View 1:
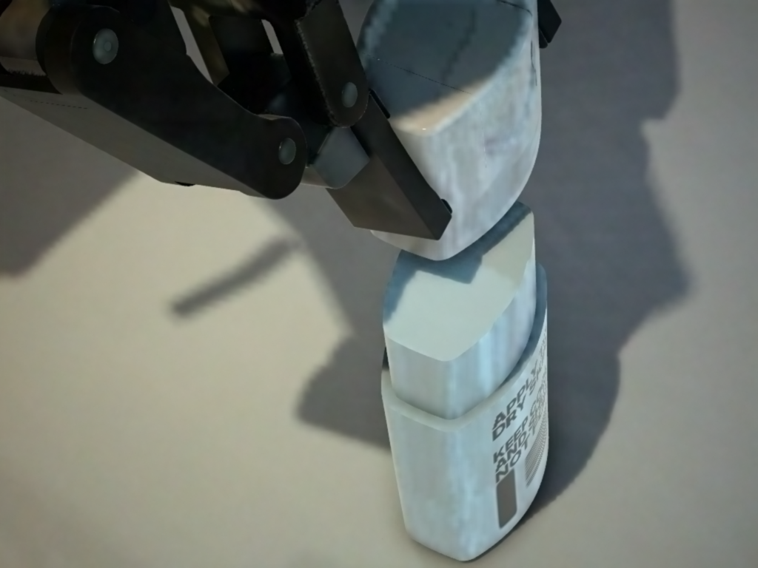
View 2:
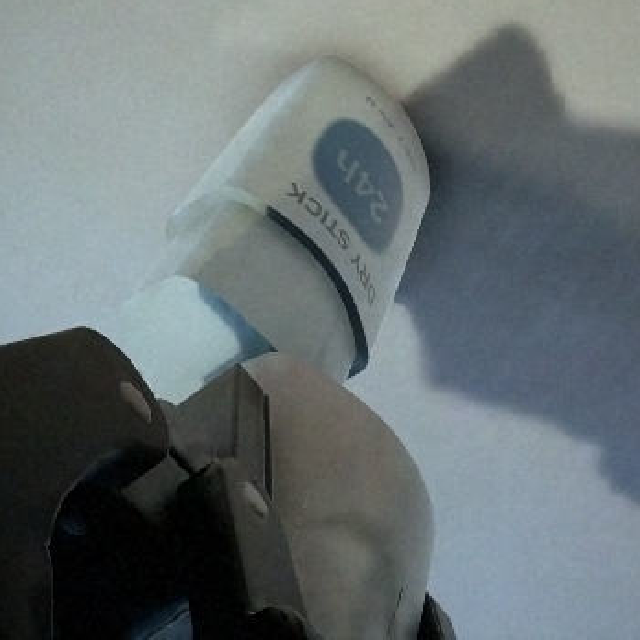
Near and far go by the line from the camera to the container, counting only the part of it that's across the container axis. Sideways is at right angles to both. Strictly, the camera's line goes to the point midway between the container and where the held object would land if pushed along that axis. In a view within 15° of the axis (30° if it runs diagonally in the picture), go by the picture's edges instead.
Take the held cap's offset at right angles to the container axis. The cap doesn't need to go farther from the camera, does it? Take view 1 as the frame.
No, it doesn't.

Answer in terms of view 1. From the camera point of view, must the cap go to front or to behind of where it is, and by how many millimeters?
To front, 21 mm

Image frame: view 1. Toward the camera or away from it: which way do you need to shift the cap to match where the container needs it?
Toward
